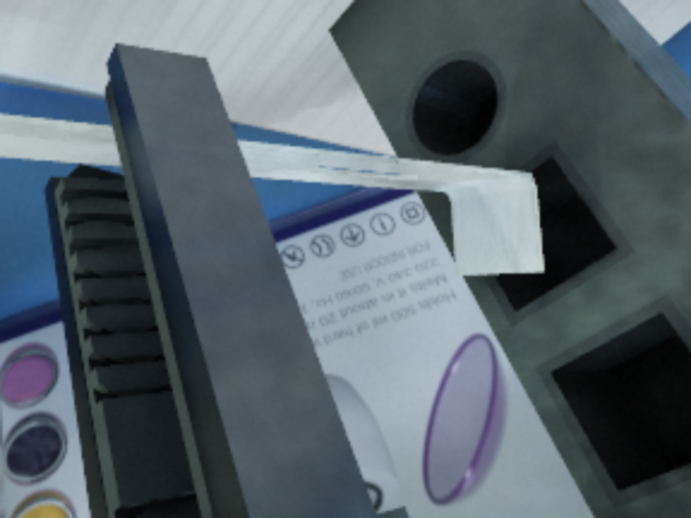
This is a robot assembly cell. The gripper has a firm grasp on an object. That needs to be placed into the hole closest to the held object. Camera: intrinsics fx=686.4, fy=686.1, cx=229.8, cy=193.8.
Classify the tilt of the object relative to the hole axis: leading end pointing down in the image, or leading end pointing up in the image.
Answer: Up
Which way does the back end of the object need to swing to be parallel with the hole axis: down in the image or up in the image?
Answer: Up
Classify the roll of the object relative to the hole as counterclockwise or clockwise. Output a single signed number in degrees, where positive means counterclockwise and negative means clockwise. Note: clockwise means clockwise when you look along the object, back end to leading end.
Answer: -30
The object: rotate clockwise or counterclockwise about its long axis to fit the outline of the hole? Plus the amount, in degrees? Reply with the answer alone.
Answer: Counterclockwise, 30°
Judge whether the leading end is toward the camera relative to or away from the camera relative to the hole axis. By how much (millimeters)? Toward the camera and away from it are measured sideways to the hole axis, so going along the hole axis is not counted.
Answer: Away, 0.8 mm
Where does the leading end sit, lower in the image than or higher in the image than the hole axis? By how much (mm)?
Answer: 0.0 mm
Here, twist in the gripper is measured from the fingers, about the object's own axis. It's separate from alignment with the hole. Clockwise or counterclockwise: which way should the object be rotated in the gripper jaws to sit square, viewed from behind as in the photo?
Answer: Counterclockwise
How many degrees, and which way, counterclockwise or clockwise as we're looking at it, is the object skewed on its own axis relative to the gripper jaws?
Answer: 26 degrees clockwise
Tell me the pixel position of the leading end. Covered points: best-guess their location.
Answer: (495, 227)
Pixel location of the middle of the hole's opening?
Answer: (533, 234)
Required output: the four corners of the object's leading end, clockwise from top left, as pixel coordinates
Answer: (452, 188), (535, 173), (544, 271), (458, 275)
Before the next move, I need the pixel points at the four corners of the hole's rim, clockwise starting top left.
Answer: (463, 222), (551, 155), (617, 248), (515, 312)
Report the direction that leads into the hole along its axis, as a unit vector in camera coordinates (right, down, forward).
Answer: [0.79, 0.13, 0.60]
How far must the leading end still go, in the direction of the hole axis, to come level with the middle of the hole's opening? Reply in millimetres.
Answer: 12.8 mm
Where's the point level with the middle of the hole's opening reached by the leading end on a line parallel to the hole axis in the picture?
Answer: (530, 233)
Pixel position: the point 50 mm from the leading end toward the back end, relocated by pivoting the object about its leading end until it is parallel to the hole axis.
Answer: (308, 191)
